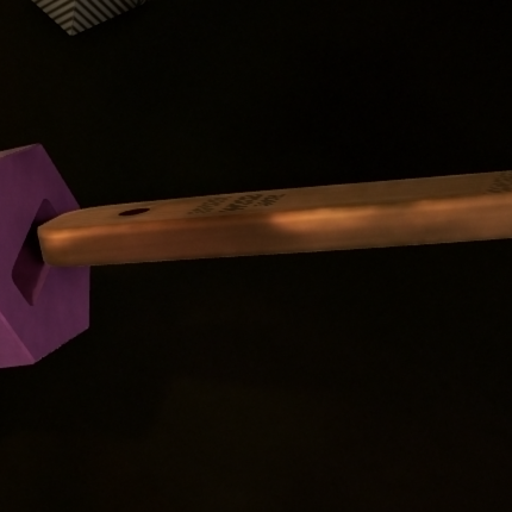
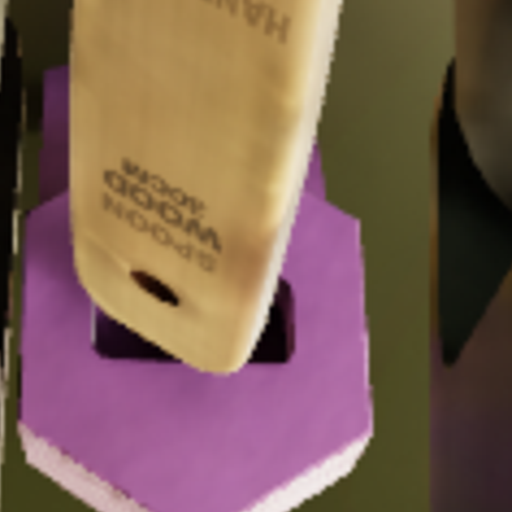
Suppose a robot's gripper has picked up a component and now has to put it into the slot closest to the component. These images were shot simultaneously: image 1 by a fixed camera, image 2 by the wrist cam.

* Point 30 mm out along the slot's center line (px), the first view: (173, 228)

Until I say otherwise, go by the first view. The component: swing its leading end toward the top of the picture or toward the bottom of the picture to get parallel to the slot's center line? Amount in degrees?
Down, 3 deg

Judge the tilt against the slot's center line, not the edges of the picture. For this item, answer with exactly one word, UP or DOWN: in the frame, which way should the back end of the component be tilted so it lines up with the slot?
UP
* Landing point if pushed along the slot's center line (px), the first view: (42, 239)

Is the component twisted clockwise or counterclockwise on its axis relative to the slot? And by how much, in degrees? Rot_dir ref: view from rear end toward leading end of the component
Clockwise, 29 deg

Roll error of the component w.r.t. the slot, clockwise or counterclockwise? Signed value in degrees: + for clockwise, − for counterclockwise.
29
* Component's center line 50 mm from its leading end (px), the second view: (180, 150)
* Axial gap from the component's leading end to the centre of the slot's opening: 1.3 mm
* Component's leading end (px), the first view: (48, 238)
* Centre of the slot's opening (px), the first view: (38, 250)
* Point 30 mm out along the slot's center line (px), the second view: (201, 248)

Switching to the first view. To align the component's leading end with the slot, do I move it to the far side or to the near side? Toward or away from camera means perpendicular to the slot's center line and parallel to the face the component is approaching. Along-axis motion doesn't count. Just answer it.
Near side

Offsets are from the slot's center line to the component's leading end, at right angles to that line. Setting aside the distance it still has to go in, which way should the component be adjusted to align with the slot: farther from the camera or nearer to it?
Nearer
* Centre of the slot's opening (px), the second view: (192, 317)

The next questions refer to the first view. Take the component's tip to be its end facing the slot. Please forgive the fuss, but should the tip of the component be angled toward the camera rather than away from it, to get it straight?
No

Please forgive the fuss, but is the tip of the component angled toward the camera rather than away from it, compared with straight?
Yes
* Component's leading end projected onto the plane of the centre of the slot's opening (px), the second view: (167, 319)
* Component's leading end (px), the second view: (167, 316)
